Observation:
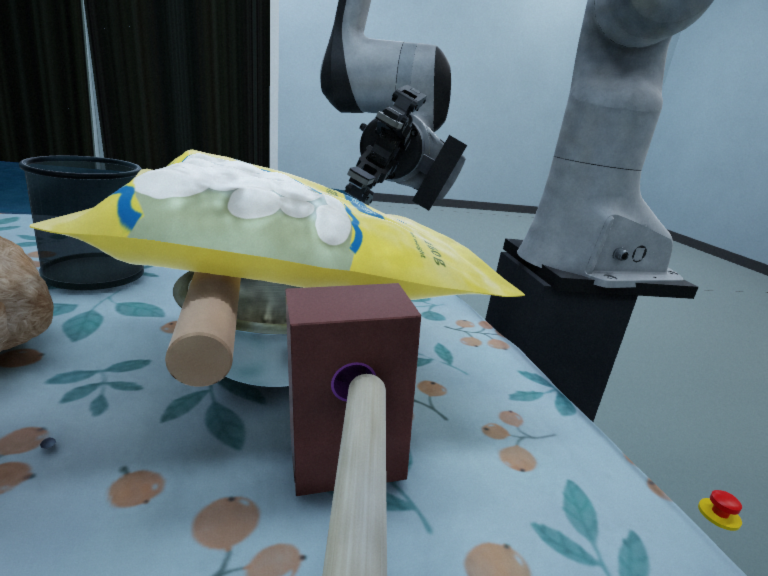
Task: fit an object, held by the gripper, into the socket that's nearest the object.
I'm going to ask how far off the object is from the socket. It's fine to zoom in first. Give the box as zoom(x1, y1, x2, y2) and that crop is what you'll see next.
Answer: zoom(260, 320, 450, 510)
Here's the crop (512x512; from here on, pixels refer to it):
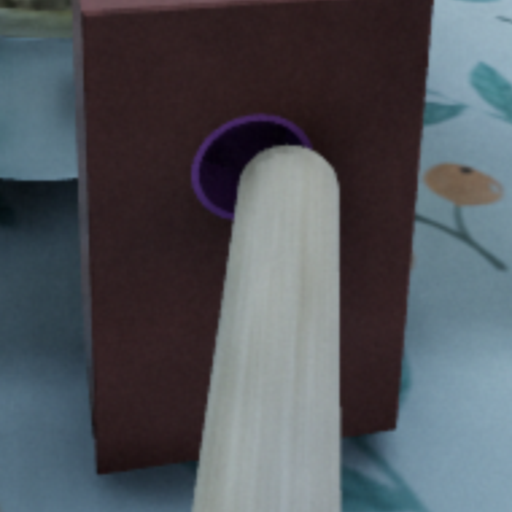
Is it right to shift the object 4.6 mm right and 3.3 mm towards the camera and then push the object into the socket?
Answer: No. That move goes the wrong way. Swing the object's rear end 11 degrees right and 10 degrees away from the camera, pivoting on its leading end. Shift the object 4.6 mm left and 3.3 mm towards the camera. Then push it straight in.
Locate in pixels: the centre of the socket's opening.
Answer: (253, 168)
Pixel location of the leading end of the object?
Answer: (288, 188)
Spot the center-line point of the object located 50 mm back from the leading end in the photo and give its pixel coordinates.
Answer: (276, 376)
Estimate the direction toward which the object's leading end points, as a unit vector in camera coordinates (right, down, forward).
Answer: [0.00, -0.29, 0.96]
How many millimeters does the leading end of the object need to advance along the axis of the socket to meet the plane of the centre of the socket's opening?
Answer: 4.1 mm
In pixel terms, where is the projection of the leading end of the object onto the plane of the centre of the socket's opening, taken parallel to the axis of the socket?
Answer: (283, 174)
